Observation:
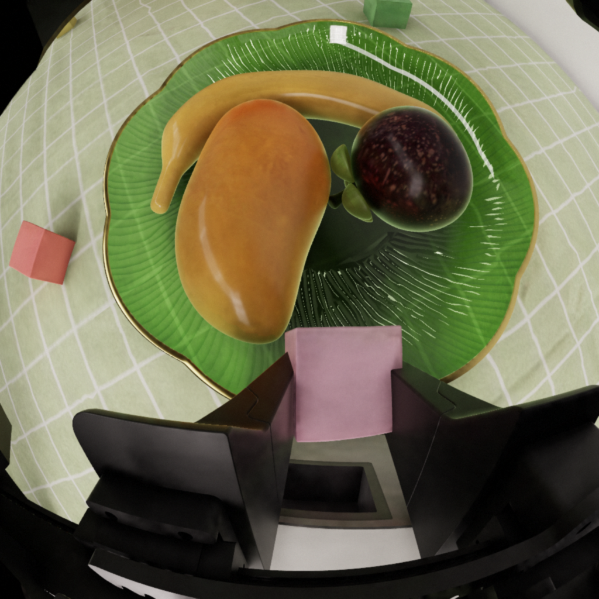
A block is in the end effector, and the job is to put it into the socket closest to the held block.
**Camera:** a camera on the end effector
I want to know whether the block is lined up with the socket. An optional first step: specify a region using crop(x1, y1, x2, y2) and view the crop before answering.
crop(150, 250, 480, 580)
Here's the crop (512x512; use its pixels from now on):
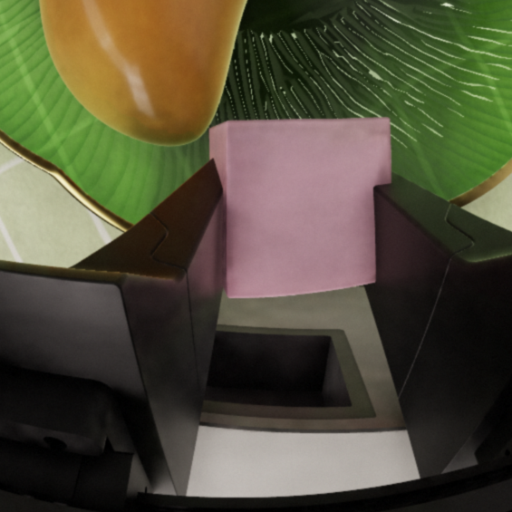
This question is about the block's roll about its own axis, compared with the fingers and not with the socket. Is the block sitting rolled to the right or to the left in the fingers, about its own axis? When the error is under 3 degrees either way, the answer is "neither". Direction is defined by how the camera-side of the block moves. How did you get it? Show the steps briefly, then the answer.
Across its leading end, its midline runs from (217, 276) to (358, 264)
Square in the fingers, that would run from (217, 273) to (361, 266)
So it's rolled about 8° to the right
=> Right
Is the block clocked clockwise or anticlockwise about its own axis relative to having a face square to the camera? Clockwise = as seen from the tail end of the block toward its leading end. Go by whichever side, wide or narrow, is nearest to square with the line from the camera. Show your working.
Across its leading end, its midline runs from (217, 276) to (358, 264)
Square to the camera, that would run from (218, 271) to (363, 268)
So it's rolled about 14° anticlockwise
=> Anticlockwise
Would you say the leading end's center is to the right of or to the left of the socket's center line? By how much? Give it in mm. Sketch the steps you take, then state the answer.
Leading end at (290, 271), socket at (267, 364)
Gap along the axis ≈ 23.7 mm
Pushed straight in, it lands at (280, 360)
Its miss has a component of 11.9 px to the right
Scale that way ≈ 4.23 px/mm
Offset = 11.9 / 4.23 = 2.8 mm
=> Right, 2.8 mm
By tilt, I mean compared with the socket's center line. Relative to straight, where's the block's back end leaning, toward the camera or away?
It's leaning away from the camera.
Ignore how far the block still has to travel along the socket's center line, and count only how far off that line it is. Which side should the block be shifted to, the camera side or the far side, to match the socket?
The camera side, 2.5 mm.
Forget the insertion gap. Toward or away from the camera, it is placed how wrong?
Too far away from the camera
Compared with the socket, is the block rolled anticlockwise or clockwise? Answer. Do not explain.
Anticlockwise
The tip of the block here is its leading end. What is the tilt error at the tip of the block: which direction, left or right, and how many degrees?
Right, 6°
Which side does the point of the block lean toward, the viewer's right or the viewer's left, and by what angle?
The viewer's right, 6°
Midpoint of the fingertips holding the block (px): (278, 177)
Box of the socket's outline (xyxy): [181, 327, 353, 407]
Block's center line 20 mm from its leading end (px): (290, 185)
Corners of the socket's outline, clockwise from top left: (203, 327), (330, 336), (353, 407), (181, 397)
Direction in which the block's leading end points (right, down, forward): [0.02, 0.99, -0.15]
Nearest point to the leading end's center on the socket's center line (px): (277, 273)
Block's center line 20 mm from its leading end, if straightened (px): (298, 186)
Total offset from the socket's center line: 3.7 mm
